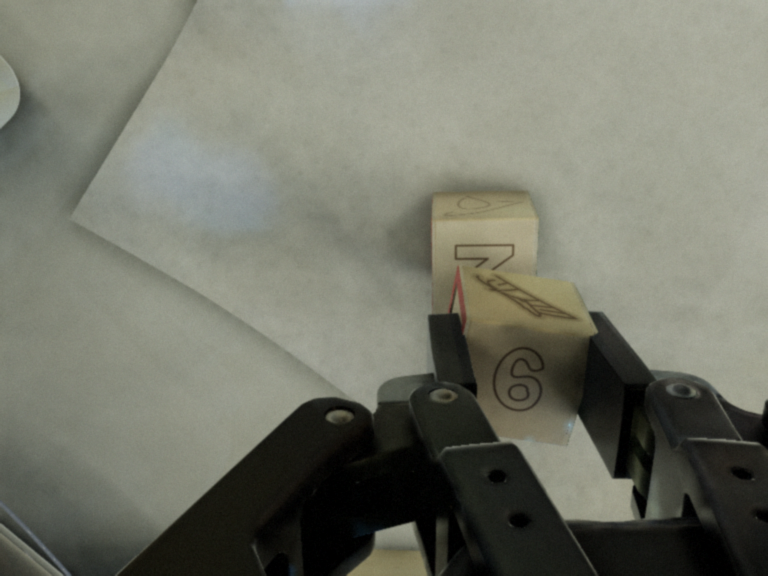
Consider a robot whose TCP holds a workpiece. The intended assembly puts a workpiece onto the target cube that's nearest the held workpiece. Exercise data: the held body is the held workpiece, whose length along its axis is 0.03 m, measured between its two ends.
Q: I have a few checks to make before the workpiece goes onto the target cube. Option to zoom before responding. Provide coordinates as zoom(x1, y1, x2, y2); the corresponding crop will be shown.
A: zoom(360, 170, 650, 460)
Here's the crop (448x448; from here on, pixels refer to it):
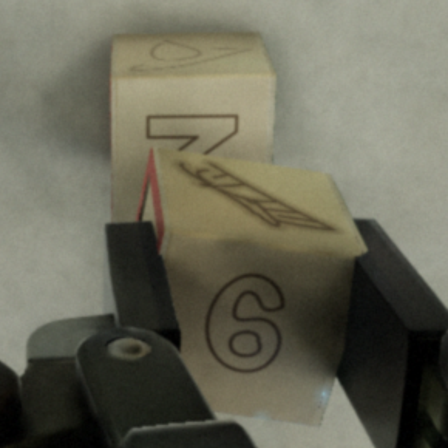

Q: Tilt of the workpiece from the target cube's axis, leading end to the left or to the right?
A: Left

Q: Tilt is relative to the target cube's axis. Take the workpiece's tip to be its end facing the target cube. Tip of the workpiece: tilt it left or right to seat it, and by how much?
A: Right by 2.0°

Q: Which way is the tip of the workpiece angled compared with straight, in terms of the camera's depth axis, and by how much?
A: Toward the camera, 2.3°

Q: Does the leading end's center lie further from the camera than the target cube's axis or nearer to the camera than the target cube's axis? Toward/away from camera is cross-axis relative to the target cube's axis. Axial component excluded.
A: Further

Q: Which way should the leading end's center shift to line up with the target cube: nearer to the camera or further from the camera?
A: Nearer

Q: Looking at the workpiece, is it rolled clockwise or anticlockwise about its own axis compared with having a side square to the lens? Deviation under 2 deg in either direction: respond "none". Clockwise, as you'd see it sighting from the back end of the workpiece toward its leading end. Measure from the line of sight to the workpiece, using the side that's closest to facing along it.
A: Clockwise

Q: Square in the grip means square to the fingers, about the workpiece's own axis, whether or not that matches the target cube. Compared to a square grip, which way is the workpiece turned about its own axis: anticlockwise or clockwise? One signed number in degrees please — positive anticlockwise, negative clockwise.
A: -9.0

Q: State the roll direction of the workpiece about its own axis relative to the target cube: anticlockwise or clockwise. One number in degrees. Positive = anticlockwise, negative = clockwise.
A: -10.7

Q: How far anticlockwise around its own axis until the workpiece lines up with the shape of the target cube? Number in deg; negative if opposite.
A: 10.7
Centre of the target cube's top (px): [191, 152]
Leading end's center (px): [220, 237]
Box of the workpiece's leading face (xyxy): [118, 144, 329, 323]
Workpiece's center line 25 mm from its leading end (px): [240, 316]
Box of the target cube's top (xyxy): [109, 73, 277, 225]
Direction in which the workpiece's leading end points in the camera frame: [0.04, -0.42, 0.91]
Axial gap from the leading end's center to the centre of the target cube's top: 20 mm
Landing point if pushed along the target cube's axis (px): [212, 189]
